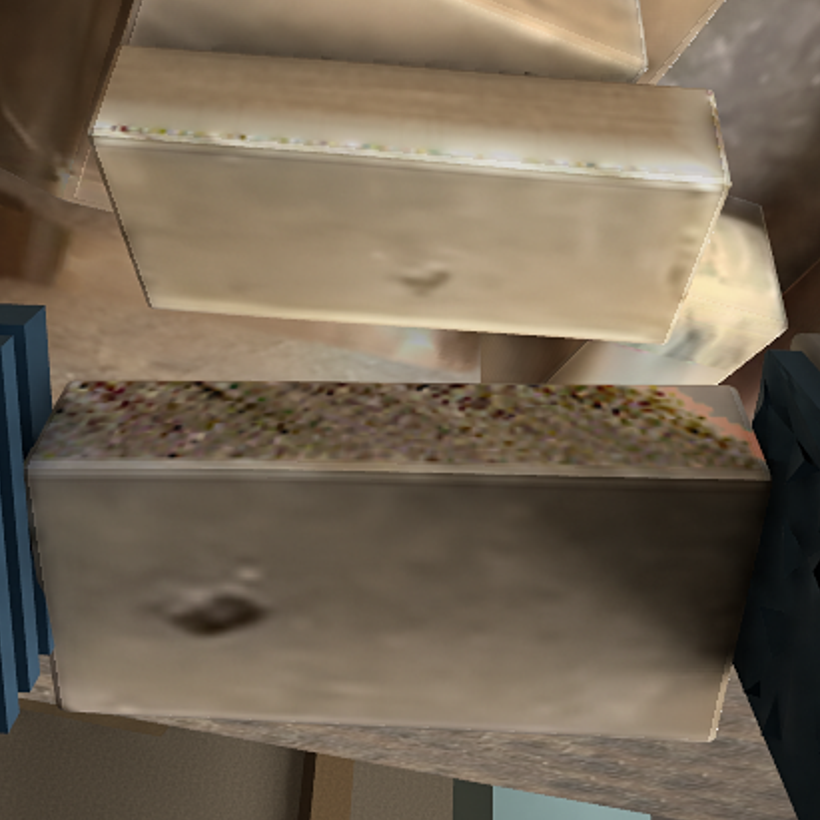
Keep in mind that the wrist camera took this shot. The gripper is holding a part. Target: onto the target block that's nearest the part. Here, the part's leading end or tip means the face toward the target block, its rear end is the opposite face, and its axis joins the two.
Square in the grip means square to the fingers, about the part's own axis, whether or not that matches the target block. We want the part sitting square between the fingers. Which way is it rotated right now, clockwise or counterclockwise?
Right now it's rotated counterclockwise, by 2°.

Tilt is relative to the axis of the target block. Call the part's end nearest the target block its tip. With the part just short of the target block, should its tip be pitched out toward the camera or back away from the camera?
Out toward the camera

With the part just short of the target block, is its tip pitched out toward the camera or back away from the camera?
Back away from the camera

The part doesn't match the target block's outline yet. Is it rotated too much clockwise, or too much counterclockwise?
It's rotated too much counterclockwise.

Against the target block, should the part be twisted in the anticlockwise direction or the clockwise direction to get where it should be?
clockwise
